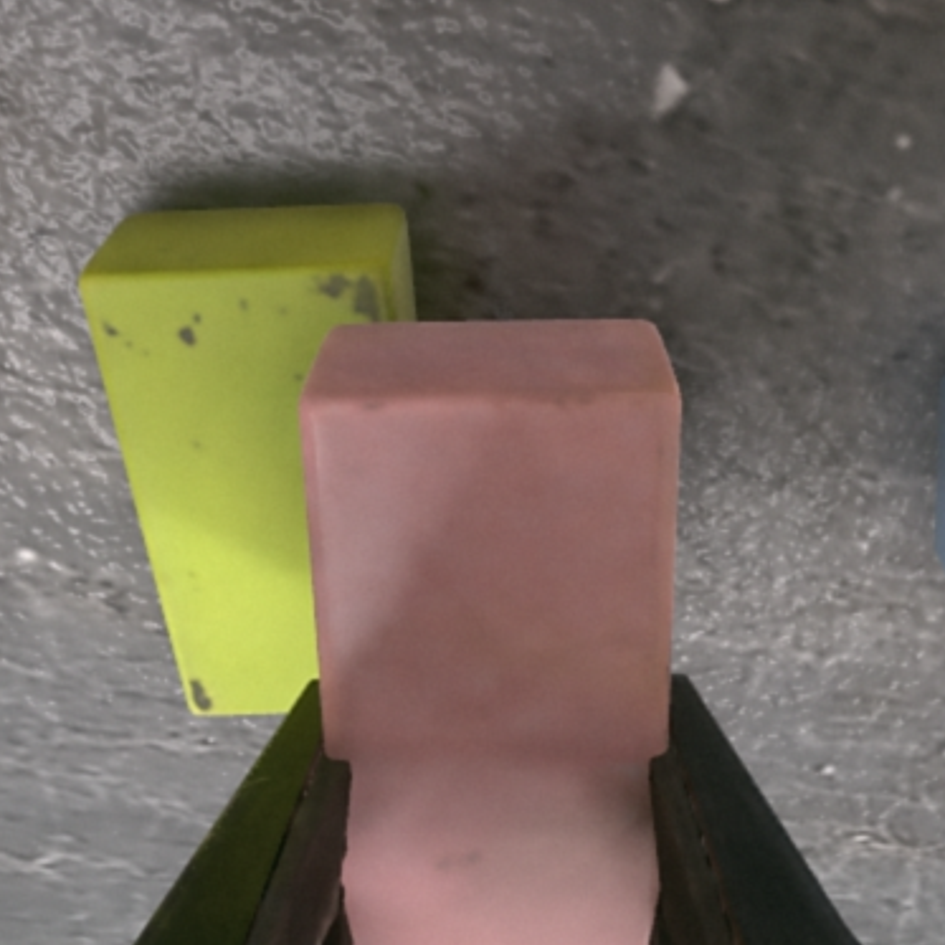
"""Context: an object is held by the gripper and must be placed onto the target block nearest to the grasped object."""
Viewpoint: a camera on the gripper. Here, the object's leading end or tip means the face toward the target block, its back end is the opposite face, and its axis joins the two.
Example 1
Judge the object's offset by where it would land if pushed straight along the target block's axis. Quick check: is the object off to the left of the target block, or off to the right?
It's off to the right.
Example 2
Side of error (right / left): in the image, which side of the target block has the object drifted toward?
Right
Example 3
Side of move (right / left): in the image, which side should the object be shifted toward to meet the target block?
Left
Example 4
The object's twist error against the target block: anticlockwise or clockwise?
The twist error is clockwise.
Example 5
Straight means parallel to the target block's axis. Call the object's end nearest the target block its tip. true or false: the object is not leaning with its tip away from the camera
false
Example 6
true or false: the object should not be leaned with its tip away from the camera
true
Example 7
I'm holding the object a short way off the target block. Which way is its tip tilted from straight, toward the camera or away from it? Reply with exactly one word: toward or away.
away
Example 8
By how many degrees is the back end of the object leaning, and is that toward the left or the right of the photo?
2°, toward the left.
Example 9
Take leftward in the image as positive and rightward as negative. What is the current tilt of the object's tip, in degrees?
-2°
